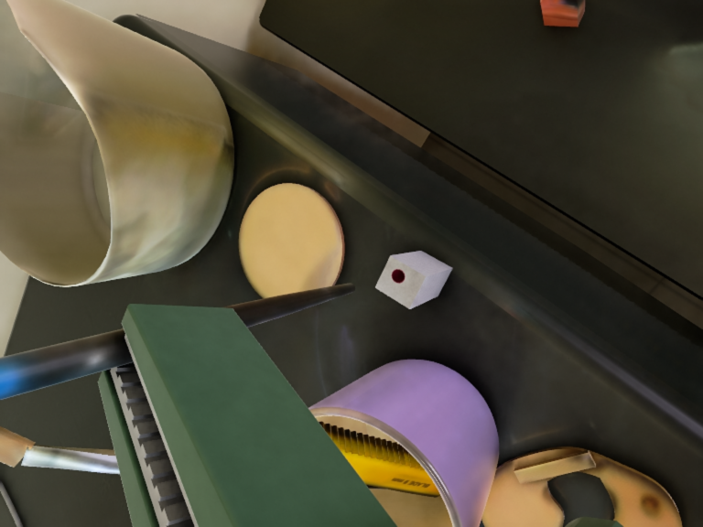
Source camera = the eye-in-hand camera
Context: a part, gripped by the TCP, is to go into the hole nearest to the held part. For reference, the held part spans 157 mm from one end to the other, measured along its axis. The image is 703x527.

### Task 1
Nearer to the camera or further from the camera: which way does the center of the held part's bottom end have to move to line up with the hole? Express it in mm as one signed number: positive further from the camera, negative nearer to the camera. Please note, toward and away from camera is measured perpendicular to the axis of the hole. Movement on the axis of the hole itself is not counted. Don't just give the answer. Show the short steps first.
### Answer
Leading end at [351, 287], hole at [398, 276]
Gap along the axis ≈ 33.6 mm
Pushed straight in, it lands at [385, 278]
Its miss has a component of 12.6 px further from the camera
Scale that way ≈ 1.98 px/mm
Offset = 12.6 / 1.98 = 6.4 mm
So: -6.4

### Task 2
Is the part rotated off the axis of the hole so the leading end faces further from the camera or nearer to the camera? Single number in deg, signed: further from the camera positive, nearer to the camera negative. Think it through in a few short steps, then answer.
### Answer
Leading end at [351, 287]
50 mm back along its center line: [274, 307]
If it were straight, that would be at [274, 308]
The difference has a component of 0.9 px nearer to the camera
At about 2.61 px/mm, that's 0.9 / 2.61 = 0.3 mm
Its back end leans asin(0.3 / 50) = 0° that way
So: 0
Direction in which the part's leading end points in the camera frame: [0.47, -0.07, 0.88]
